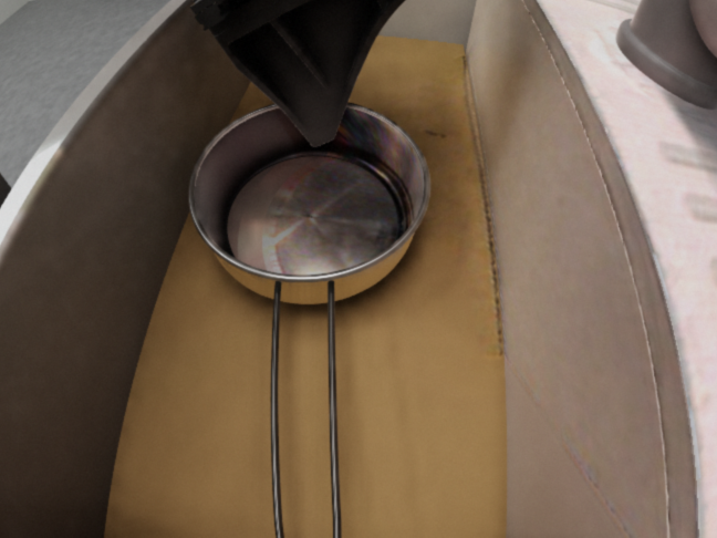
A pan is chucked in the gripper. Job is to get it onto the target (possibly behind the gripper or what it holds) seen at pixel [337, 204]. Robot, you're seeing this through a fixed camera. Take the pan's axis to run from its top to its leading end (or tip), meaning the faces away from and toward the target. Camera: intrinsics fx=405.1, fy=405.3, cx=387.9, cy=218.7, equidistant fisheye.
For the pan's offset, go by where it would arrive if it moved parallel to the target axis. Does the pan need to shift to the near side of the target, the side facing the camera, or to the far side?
far
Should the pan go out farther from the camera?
Yes
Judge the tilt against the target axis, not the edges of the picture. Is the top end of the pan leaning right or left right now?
Right
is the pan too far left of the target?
yes
